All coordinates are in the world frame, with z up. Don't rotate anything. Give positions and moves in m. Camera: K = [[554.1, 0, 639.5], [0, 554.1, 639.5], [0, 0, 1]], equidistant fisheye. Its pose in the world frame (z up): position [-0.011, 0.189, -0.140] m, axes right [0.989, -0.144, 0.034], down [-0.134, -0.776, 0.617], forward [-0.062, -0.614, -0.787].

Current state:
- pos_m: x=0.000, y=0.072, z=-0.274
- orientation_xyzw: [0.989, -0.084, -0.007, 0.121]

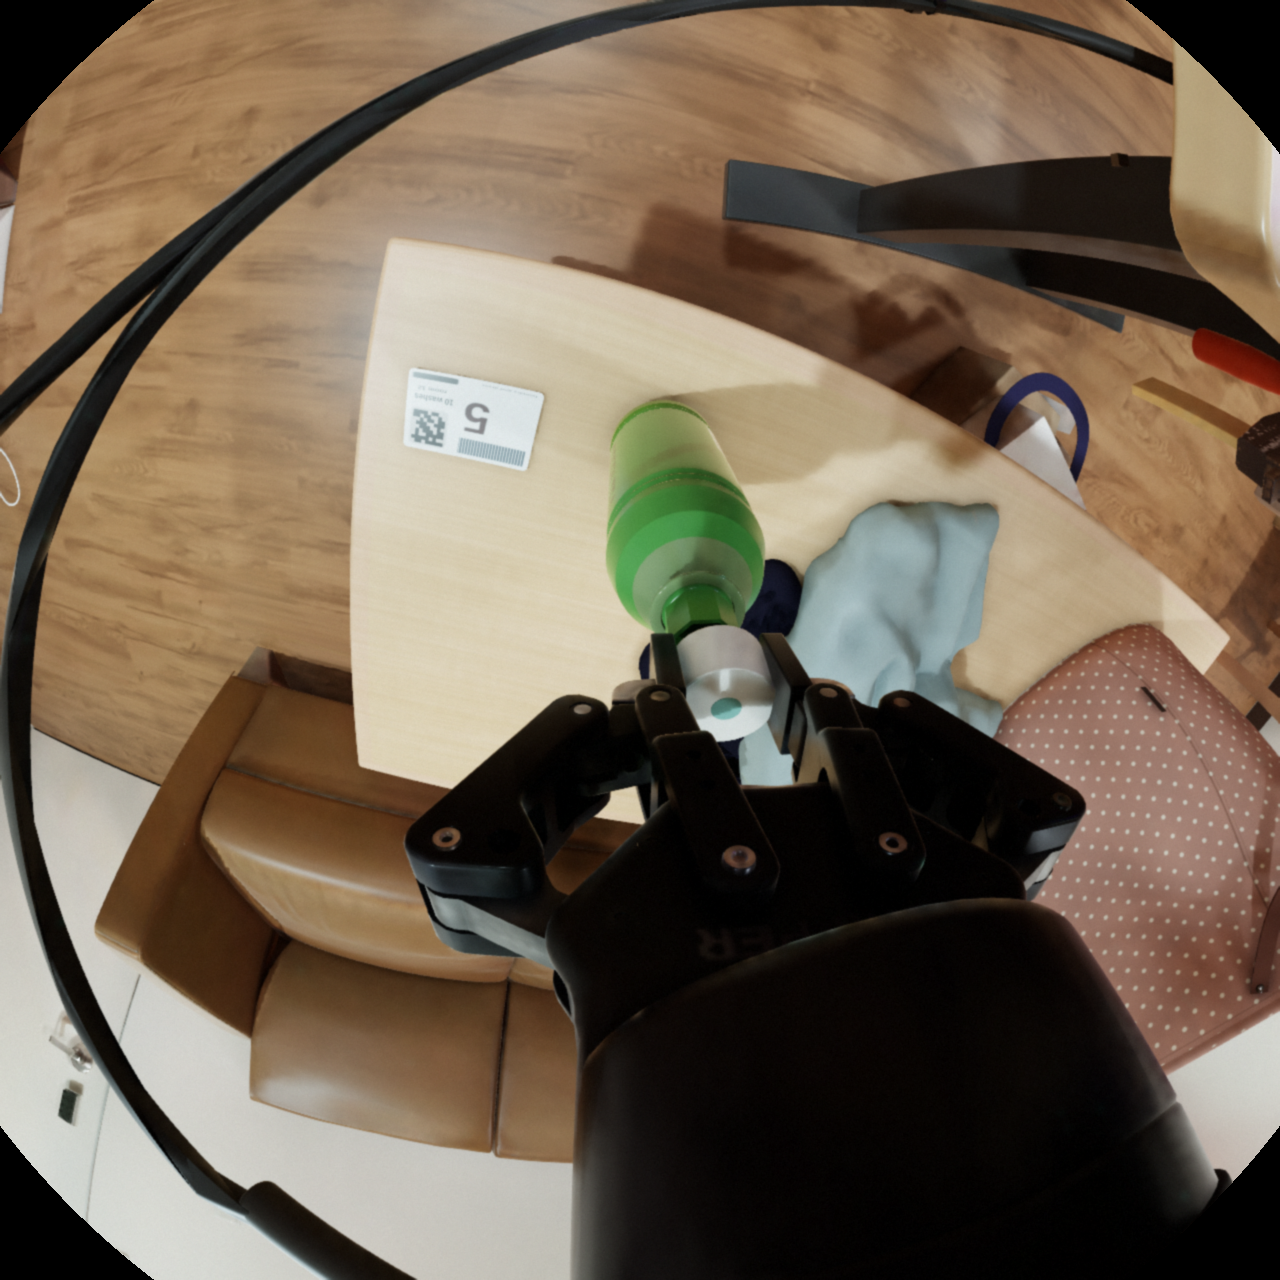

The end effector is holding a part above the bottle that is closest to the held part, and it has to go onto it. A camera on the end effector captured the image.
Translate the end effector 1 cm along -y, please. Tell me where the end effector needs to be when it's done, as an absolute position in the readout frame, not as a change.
x=0.000, y=0.062, z=-0.274
